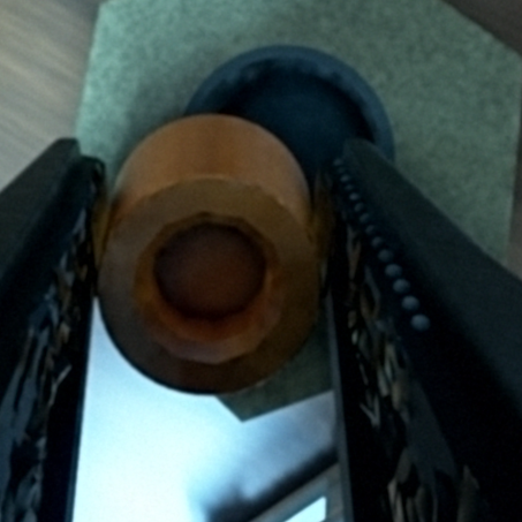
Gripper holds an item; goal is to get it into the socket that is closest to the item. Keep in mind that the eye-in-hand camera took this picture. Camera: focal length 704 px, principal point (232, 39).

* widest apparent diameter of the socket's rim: 196 px
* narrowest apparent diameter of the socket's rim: 192 px
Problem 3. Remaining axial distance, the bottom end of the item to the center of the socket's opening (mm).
Hard to tell when looking along the axis: about 4 to 17 mm. A look from the side would settle it.
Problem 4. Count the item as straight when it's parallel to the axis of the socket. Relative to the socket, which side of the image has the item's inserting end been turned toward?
Left
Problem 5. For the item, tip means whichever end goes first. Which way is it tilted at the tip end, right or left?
left
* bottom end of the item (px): (211, 213)
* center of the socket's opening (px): (282, 152)
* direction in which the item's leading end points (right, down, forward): [-0.03, -0.04, 1.00]
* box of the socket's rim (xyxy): [188, 57, 381, 252]
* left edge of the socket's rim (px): (187, 152)
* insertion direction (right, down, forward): [0.14, 0.20, 0.97]
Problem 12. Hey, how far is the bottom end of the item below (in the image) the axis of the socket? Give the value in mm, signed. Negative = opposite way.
9
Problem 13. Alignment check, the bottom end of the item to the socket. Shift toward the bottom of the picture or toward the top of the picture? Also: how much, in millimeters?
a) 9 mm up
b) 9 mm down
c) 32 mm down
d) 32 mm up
a
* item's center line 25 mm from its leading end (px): (209, 277)
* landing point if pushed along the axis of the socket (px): (218, 211)
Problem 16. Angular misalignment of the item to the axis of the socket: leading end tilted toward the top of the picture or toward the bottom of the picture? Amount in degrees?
up, 14°
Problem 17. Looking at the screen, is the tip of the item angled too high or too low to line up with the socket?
Too high
